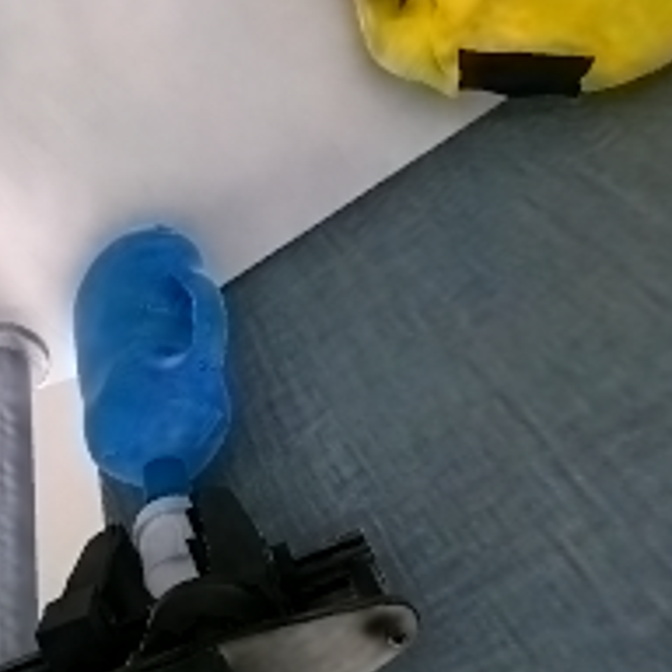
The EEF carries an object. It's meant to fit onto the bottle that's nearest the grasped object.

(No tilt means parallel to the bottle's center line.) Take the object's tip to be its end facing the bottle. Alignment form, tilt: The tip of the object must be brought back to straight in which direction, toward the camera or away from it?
The tip must be brought back 18° toward the camera.
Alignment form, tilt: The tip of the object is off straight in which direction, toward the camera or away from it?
The tip is off straight by 18° away from the camera.
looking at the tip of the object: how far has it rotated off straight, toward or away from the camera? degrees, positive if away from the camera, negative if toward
+18°
